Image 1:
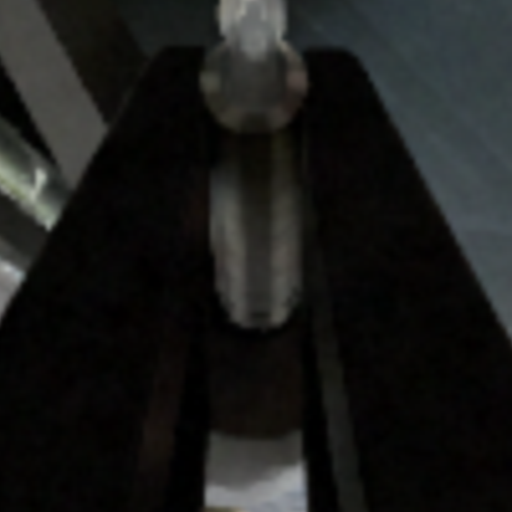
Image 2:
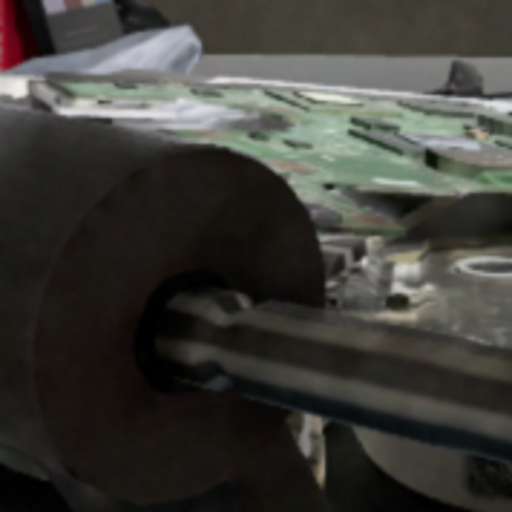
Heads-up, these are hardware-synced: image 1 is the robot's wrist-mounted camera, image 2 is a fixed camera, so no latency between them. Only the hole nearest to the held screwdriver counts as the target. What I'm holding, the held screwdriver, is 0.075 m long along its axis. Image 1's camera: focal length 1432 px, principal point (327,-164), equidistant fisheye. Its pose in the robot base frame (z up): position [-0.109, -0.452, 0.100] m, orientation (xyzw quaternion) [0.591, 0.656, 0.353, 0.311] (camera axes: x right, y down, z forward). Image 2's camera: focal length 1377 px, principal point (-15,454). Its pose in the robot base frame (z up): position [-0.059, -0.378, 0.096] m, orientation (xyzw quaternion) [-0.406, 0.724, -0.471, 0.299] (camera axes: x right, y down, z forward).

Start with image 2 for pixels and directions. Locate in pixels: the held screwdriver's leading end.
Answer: (184,332)
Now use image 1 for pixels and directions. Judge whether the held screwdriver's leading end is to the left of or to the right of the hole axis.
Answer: right
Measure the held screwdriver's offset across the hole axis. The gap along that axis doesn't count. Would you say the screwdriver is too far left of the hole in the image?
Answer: No
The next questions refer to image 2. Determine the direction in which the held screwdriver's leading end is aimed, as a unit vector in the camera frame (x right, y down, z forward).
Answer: [-0.55, -0.22, 0.81]
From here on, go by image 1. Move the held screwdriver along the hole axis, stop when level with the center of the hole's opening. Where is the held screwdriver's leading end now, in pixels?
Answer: (258,293)
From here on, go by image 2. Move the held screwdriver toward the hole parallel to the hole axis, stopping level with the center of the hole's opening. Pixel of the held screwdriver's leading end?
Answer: (181,331)
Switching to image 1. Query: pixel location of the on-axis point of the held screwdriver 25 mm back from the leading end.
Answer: (257,231)
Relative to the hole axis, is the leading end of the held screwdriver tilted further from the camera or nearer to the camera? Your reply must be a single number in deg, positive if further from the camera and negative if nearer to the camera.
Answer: 5
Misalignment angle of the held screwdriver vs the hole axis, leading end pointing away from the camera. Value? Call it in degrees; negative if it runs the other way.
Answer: 5
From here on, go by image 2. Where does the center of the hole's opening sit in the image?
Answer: (188,332)
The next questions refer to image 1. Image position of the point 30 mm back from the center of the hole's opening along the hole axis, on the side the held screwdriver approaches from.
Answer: (275,188)
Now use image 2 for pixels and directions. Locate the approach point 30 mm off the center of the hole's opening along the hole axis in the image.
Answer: (474,442)
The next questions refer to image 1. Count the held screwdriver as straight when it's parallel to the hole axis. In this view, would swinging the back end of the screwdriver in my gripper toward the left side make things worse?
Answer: Yes
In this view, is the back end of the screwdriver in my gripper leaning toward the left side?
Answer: Yes
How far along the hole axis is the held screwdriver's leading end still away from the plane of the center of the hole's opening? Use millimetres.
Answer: 0.4 mm
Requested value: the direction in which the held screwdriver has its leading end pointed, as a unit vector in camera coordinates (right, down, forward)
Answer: [-0.04, 0.50, 0.87]
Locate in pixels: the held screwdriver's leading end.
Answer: (259,291)
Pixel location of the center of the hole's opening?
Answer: (252,290)
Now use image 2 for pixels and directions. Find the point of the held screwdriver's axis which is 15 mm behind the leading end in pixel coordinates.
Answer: (322,363)
